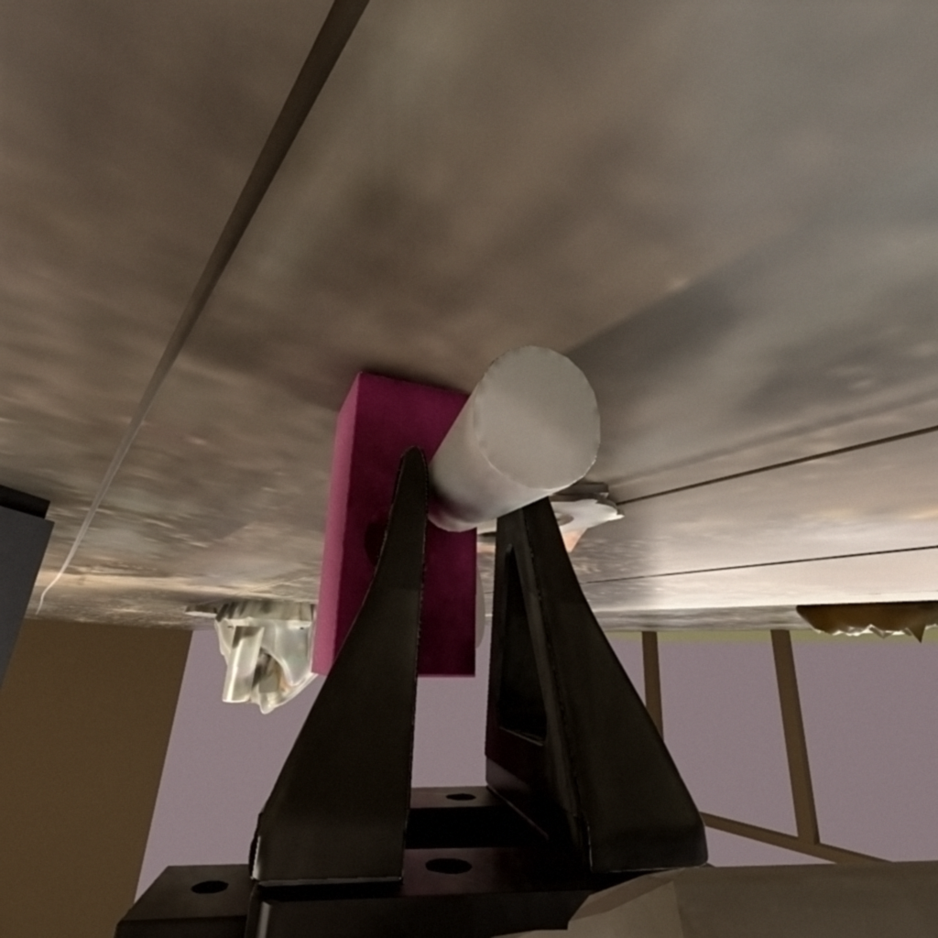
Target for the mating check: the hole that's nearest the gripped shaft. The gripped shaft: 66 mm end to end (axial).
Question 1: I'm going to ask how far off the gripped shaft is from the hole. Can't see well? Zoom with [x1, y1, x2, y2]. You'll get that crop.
[320, 280, 720, 680]
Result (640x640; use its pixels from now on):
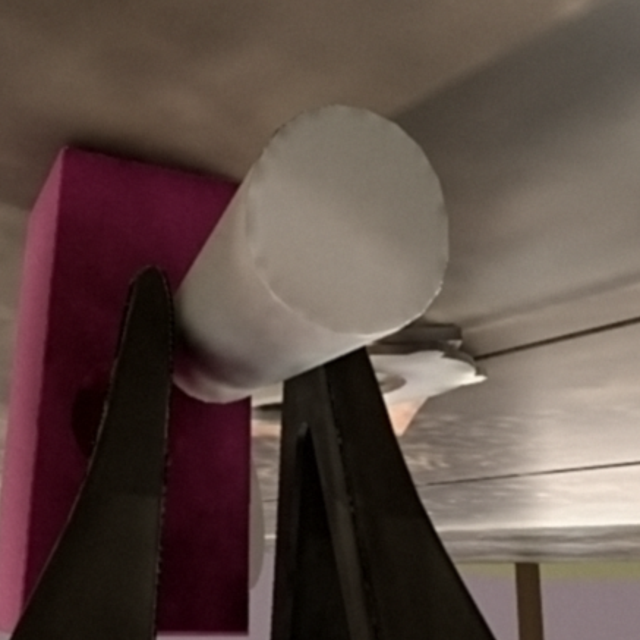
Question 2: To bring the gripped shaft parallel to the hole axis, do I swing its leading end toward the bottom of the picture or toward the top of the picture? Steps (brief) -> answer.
Leading end at (215, 341)
50 mm back along its center line: (312, 264)
If it were straight, that would be at (386, 224)
The difference has a component of 48.6 px toward the bottom of the picture
At about 8.76 px/mm, that's 48.6 / 8.76 = 5.5 mm
Its tail end leans asin(5.5 / 50) = 6° that way, so its leading end points toward the top of the picture
Answer: down
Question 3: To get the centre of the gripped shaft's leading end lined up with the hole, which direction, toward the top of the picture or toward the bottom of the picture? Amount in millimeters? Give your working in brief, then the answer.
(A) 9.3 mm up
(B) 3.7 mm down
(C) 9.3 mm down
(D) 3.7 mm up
Leading end at (215, 341), hole at (131, 415)
Gap along the axis ≈ 17.7 mm
Pushed straight in, it lands at (178, 366)
Its miss has a component of 52.8 px toward the top of the picture
Scale that way ≈ 5.66 px/mm
Offset = 52.8 / 5.66 = 9.3 mm
Answer: C
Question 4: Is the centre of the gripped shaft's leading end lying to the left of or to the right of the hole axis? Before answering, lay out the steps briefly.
Leading end at (215, 341), hole at (131, 415)
Gap along the axis ≈ 17.7 mm
Pushed straight in, it lands at (178, 366)
Its miss has a component of 45.4 px to the right
Scale that way ≈ 5.52 px/mm
Offset = 45.4 / 5.52 = 8.2 mm
Answer: right
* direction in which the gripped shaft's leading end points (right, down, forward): [-0.23, 0.20, 0.95]
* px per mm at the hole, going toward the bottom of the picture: 5.8
